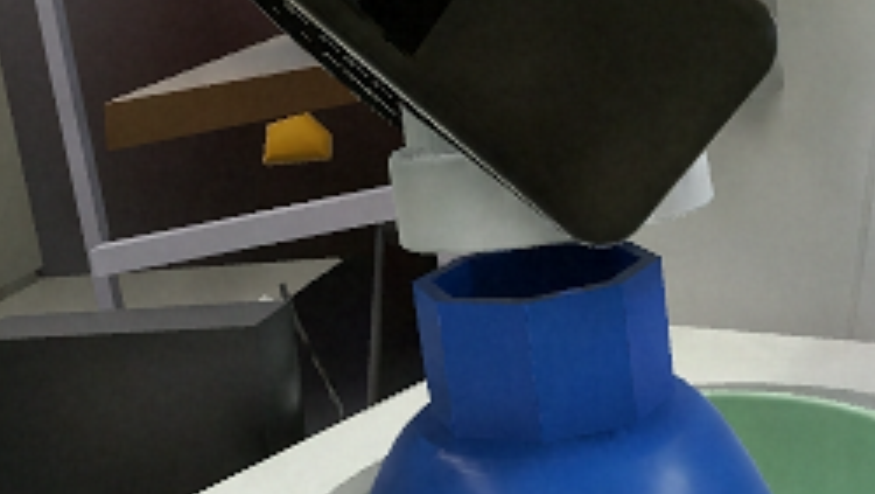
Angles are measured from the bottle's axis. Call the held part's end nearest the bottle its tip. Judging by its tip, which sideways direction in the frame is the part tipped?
Right
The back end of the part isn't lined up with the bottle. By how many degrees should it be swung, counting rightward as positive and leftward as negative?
+2°
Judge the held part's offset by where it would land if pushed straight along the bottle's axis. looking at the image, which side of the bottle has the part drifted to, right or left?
right
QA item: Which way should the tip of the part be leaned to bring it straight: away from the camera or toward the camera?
The tip should be leaned 6° away from the camera.
